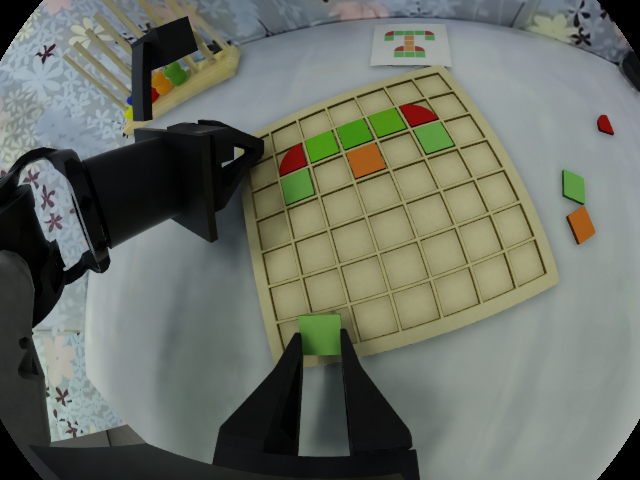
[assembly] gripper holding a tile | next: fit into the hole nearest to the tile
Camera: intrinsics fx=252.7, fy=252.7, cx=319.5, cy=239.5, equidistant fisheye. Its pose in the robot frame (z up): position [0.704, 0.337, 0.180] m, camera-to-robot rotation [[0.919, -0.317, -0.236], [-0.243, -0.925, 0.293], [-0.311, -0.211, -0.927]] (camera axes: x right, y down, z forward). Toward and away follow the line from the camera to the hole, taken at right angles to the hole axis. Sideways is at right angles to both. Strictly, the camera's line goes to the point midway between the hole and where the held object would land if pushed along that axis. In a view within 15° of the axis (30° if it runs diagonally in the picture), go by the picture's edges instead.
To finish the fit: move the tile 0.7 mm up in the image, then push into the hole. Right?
No. That move goes the wrong way. Tilt the tile's back end 11° up in the image and 6° farther from the camera, pivoting on its leading end. Twist it 12° counterclockwise, as seen from its back end. Move the tile 0.7 mm down in the image. Then slide it straight in.
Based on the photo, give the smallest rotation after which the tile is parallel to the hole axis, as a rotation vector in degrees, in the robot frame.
[-9, -8, 0]
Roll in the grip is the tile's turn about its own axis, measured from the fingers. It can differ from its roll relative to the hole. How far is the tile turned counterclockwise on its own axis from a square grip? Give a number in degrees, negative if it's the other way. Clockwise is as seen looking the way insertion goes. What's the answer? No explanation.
+1
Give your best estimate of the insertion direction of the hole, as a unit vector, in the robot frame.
[0.00, 0.00, -1.00]
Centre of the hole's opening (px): (333, 329)
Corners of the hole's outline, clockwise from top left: (312, 316), (347, 306), (356, 342), (320, 350)
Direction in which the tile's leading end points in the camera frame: [0.14, 0.10, 0.99]
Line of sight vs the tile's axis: 17°
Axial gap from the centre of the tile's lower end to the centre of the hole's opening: 26.9 mm
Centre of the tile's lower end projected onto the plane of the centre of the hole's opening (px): (333, 328)
